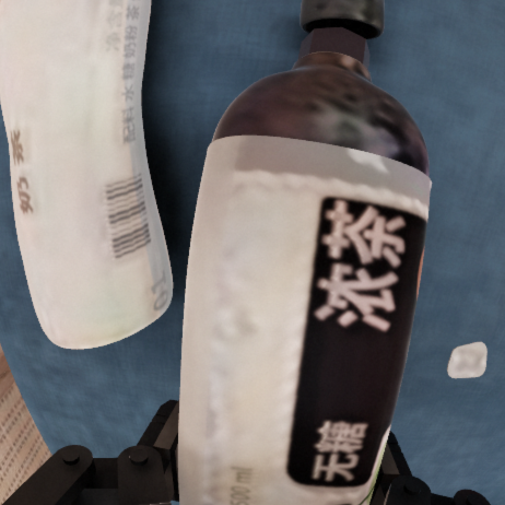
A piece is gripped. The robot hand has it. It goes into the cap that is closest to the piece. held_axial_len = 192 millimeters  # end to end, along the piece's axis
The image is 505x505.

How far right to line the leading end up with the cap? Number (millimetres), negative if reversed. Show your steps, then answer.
Leading end at (336, 47), cap at (341, 29)
Gap along the axis ≈ 7.3 mm
Pushed straight in, it lands at (337, 29)
Its miss has a component of 4.5 px left
Scale that way ≈ 3.01 px/mm
Offset = 4.5 / 3.01 = 1.5 mm
So: 1.5
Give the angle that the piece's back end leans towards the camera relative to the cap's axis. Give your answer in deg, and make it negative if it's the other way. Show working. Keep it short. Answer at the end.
If it were straight, the piece would be seen about 73° from end-on
It's seen about 50° from end-on
Its back end leans 73 - 50 = 23° towards the camera, so its leading end points away from the camera
So: 23
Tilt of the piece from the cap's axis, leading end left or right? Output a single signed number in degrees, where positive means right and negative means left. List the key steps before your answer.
Leading end at (336, 47)
50 mm back along its center line: (316, 173)
If it were straight, that would be at (327, 180)
The difference has a component of 10.0 px left
At about 3.1 px/mm, that's 10.0 / 3.1 = 3.2 mm
Its back end leans asin(3.2 / 50) = 4° that way, so its leading end points right
So: 4
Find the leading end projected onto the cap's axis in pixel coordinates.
(340, 47)
